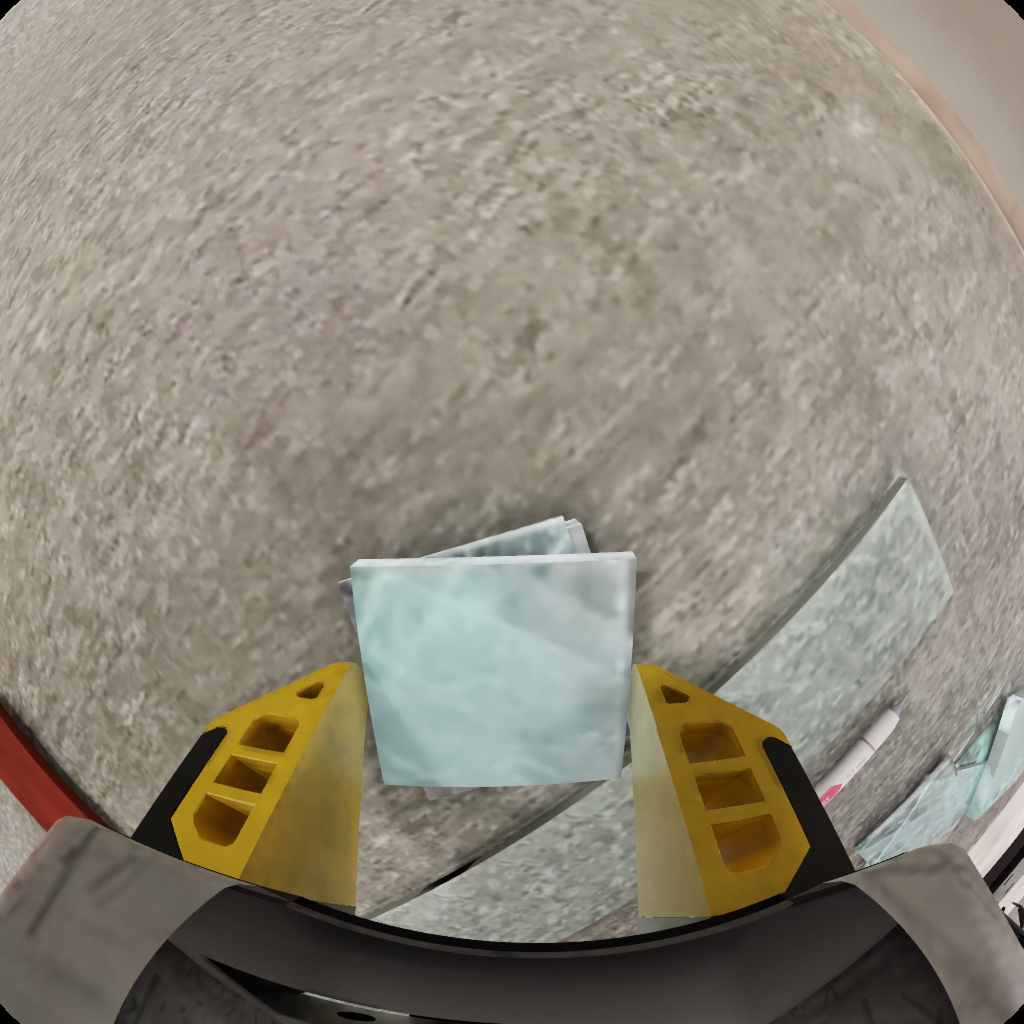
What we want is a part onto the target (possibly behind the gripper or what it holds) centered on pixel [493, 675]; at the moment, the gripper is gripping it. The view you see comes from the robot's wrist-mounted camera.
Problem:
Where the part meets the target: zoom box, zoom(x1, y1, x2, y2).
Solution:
zoom(170, 340, 790, 960)
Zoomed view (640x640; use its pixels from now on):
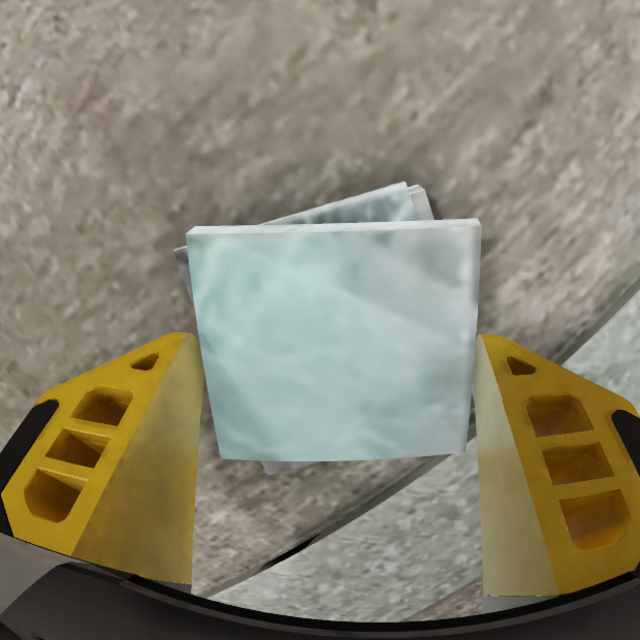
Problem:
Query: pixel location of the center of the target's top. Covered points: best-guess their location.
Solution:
(333, 346)
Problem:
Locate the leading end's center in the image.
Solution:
(336, 352)
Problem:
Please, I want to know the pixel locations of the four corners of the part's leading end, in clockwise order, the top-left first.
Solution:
(189, 223), (477, 218), (462, 447), (226, 444)
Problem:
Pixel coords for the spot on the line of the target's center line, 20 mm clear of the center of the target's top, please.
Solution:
(335, 381)
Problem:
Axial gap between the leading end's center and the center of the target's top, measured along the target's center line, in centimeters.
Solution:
1.17 cm
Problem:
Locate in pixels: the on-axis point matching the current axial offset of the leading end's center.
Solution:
(334, 365)
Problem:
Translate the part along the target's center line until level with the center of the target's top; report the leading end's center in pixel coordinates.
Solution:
(335, 333)
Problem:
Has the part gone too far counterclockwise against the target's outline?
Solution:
No
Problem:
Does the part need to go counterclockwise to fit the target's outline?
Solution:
Yes
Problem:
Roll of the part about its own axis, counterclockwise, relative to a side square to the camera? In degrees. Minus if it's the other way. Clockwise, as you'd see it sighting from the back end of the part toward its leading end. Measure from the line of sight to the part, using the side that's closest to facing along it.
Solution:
10.7
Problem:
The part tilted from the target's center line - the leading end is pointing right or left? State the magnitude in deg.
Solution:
6.3° right
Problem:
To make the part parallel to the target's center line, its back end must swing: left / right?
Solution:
right
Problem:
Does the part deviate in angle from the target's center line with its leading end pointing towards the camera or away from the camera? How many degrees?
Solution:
5.5° towards
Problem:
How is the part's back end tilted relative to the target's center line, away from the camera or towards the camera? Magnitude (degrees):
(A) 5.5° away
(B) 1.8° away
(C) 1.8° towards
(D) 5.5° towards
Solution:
A
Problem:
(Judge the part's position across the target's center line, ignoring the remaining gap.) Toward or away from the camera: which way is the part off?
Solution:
Toward the camera
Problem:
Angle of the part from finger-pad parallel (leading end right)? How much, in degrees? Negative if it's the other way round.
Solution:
0.3
